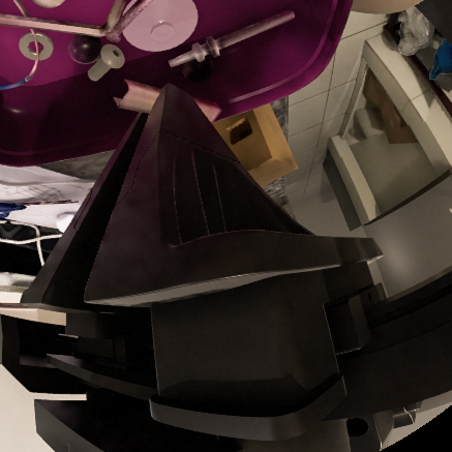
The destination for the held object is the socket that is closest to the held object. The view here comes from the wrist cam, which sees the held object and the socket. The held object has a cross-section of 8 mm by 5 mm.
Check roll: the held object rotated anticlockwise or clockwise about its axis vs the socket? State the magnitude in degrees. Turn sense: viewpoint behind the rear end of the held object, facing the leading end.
anticlockwise, 16°
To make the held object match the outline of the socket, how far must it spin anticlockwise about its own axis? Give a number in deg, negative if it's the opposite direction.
-16
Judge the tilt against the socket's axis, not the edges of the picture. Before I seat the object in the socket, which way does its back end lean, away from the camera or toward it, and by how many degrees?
Toward the camera, by 4 degrees.
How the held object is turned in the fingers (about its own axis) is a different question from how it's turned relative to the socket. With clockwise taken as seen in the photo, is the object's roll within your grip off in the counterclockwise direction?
Yes
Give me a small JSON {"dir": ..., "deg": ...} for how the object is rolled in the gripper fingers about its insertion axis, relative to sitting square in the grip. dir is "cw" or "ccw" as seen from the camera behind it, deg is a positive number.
{"dir": "ccw", "deg": 14}
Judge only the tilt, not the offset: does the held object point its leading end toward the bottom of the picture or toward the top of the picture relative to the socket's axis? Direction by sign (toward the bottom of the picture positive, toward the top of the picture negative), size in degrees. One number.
-9
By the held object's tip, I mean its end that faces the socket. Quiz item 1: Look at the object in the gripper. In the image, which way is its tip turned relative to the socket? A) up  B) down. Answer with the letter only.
A
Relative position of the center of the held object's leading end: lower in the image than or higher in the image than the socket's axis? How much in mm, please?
higher, 1.8 mm
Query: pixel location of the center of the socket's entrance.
(239, 130)
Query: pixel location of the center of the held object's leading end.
(213, 113)
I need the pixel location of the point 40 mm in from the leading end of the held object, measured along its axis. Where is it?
(136, 97)
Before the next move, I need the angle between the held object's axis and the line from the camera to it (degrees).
39°
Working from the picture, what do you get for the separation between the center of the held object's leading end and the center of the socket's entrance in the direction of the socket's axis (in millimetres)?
21.8 mm
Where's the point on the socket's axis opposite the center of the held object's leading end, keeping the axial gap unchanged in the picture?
(211, 117)
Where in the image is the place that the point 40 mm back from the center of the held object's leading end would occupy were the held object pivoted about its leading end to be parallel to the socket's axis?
(140, 76)
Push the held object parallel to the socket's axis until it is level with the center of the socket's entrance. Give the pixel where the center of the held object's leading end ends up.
(240, 127)
